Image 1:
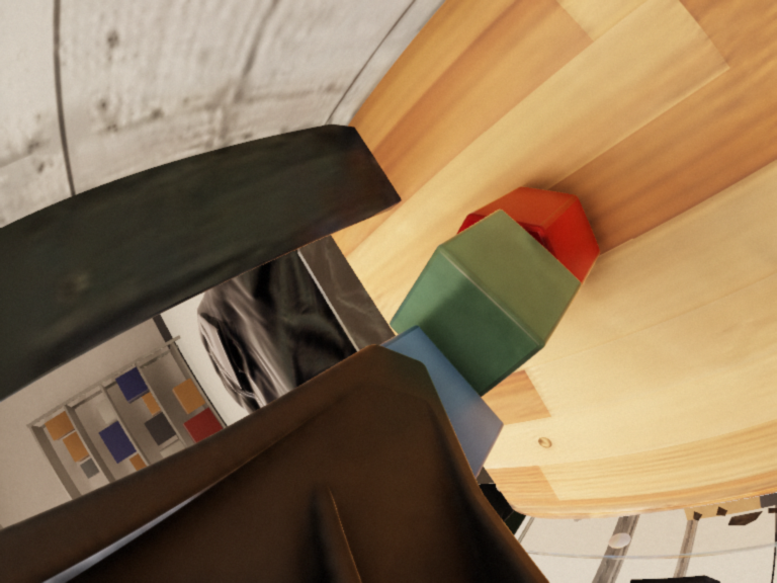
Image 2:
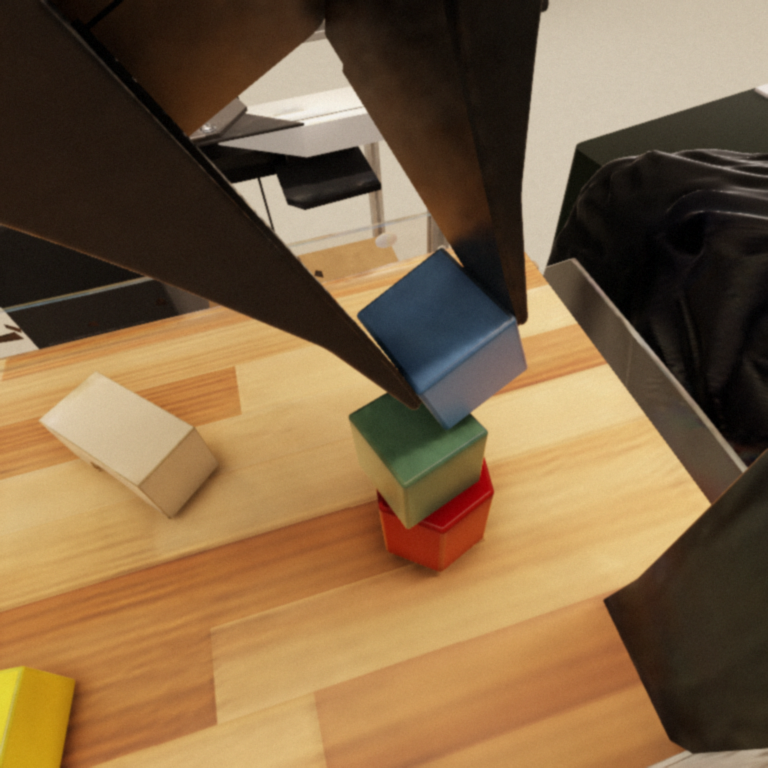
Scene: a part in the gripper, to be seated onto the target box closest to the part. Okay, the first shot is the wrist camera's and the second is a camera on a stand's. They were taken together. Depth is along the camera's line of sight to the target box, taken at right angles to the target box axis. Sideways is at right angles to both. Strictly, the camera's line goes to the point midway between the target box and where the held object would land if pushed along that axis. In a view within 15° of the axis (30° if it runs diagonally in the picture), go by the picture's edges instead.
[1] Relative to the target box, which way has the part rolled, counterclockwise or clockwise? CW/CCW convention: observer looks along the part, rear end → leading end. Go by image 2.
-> clockwise
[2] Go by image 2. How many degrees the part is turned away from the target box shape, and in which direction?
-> 4° clockwise
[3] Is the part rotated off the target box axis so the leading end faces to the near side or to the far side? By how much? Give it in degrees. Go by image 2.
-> 14 degrees to the far side
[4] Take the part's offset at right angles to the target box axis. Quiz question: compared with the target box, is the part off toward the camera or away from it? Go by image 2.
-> Away from it
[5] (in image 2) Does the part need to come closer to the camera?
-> Yes.
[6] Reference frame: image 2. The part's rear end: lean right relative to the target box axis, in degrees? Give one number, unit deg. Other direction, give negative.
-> -15
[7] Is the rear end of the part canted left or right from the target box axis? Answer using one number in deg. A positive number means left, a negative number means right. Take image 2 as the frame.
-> +15
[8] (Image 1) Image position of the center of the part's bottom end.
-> [421, 406]
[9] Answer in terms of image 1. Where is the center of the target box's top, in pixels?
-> [455, 335]
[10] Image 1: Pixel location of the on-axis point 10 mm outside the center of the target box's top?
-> [429, 360]
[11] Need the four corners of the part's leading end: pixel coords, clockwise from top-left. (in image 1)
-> [348, 388], [417, 321], [507, 423], [423, 475]
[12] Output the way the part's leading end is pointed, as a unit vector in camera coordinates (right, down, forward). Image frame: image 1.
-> [0.49, -0.17, 0.86]
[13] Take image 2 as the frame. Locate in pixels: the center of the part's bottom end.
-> [455, 363]
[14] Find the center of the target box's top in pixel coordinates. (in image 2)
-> [416, 422]
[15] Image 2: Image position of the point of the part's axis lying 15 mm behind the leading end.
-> [442, 339]
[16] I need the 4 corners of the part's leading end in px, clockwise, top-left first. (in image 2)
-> [389, 359], [463, 301], [530, 368], [446, 432]
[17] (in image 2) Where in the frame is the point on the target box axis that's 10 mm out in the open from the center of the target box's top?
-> [416, 402]
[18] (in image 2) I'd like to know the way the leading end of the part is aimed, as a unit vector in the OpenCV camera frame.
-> [0.34, 0.39, 0.85]
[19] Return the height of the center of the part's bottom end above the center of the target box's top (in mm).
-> 6.7
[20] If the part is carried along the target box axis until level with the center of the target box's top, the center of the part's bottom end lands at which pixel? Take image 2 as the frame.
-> [454, 377]
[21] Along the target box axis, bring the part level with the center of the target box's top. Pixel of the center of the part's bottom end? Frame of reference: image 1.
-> [437, 390]
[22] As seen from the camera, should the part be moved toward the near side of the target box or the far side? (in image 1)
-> near
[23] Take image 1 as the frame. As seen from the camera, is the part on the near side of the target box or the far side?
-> far
